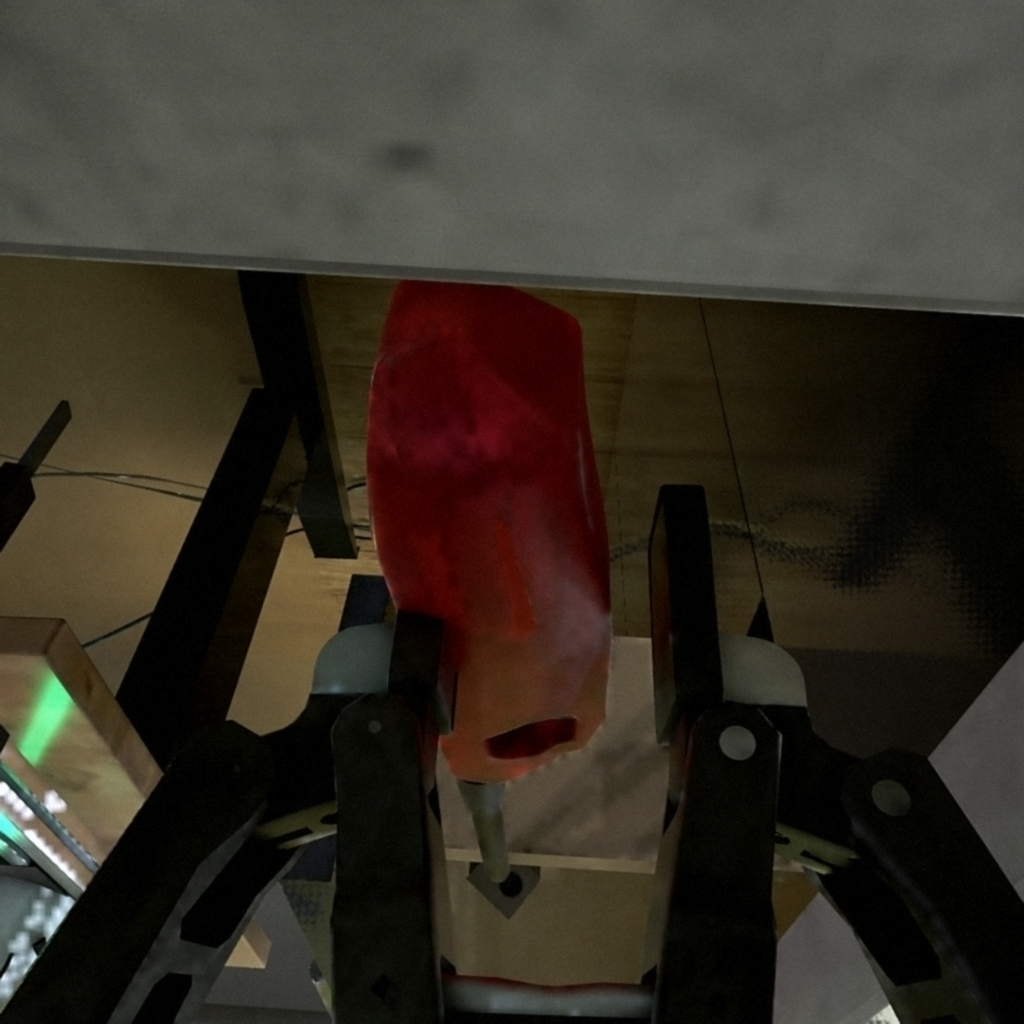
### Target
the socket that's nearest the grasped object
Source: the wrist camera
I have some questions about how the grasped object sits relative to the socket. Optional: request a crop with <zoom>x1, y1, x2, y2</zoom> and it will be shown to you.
<zoom>460, 830, 560, 930</zoom>
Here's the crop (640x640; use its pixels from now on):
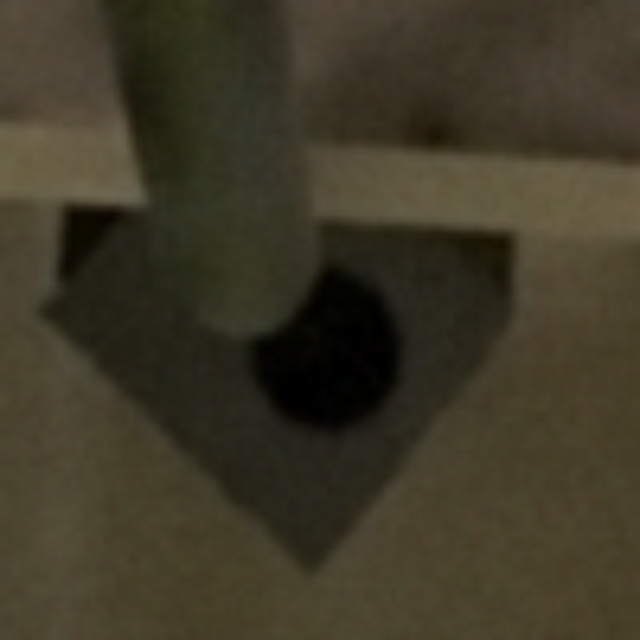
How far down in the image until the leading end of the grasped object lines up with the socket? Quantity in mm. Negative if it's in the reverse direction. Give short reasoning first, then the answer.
Leading end at (239, 252), socket at (324, 344)
Gap along the axis ≈ 154.4 mm
Pushed straight in, it lands at (266, 353)
Its miss has a component of 8.8 px down in the image
Scale that way ≈ 12.3 px/mm
Offset = 8.8 / 12.3 = 0.7 mm
So: -0.7
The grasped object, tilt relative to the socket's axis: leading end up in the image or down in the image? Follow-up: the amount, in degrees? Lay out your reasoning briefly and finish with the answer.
Leading end at (239, 252)
50 mm back along its center line: (211, 56)
If it were straight, that would be at (225, 198)
The difference has a component of 142.8 px up in the image
At about 19.82 px/mm, that's 142.8 / 19.82 = 7.2 mm
Its back end leans asin(7.2 / 50) = 8° that way, so its leading end points down in the image
So: Down, 8 deg
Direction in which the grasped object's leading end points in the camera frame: [0.02, 0.58, 0.82]
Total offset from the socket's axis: 5.2 mm
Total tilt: 8 deg
